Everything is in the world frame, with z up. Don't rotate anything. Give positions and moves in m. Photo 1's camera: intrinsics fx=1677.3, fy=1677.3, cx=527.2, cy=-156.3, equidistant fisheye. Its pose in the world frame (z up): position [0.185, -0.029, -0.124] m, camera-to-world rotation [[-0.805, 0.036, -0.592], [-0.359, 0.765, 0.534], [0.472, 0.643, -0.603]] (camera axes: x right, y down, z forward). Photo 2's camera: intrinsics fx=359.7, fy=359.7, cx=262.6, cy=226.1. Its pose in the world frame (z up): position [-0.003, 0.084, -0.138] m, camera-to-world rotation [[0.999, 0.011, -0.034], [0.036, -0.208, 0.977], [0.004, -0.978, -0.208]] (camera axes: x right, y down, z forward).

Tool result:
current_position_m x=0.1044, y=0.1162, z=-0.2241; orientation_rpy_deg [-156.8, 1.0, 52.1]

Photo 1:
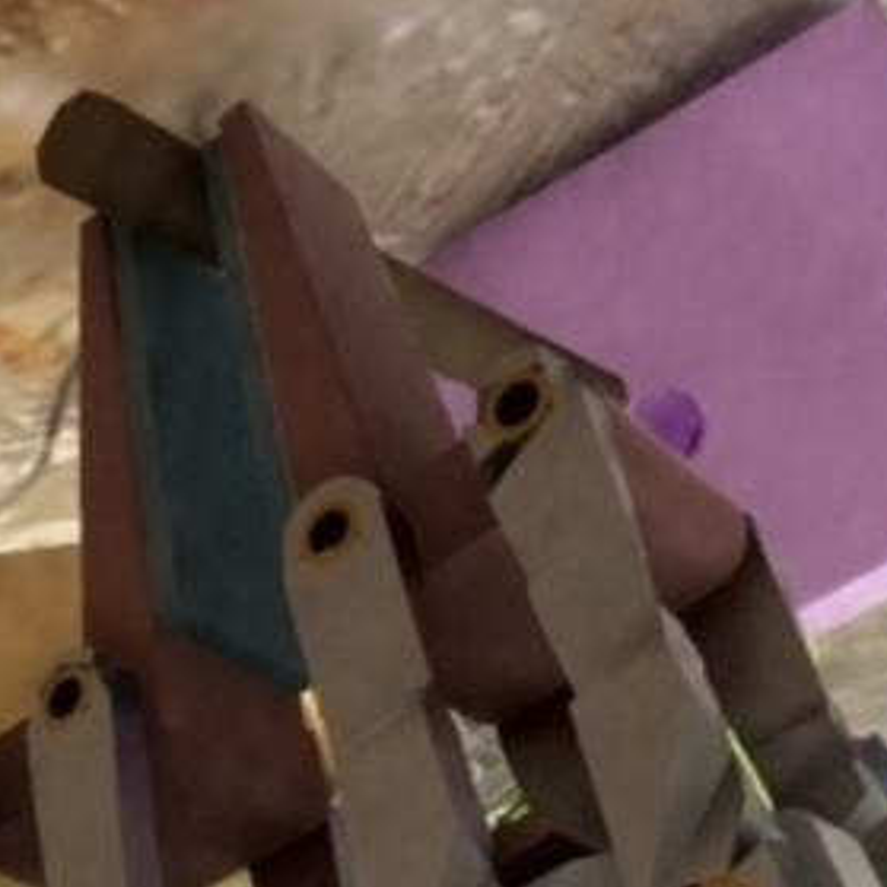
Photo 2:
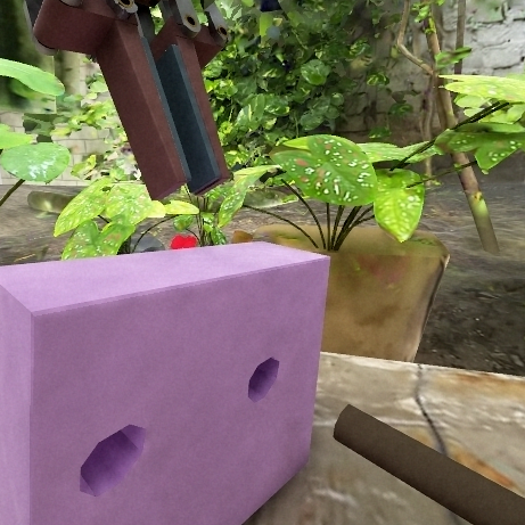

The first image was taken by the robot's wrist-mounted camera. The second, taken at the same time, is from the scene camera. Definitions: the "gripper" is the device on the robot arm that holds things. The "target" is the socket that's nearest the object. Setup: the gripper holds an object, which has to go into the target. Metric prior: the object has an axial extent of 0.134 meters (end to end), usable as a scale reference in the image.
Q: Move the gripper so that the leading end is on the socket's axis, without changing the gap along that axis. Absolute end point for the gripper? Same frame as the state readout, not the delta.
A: x=0.1042, y=0.1160, z=-0.2243
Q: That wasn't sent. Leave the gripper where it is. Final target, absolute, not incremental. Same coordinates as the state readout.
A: x=0.1044, y=0.1162, z=-0.2241
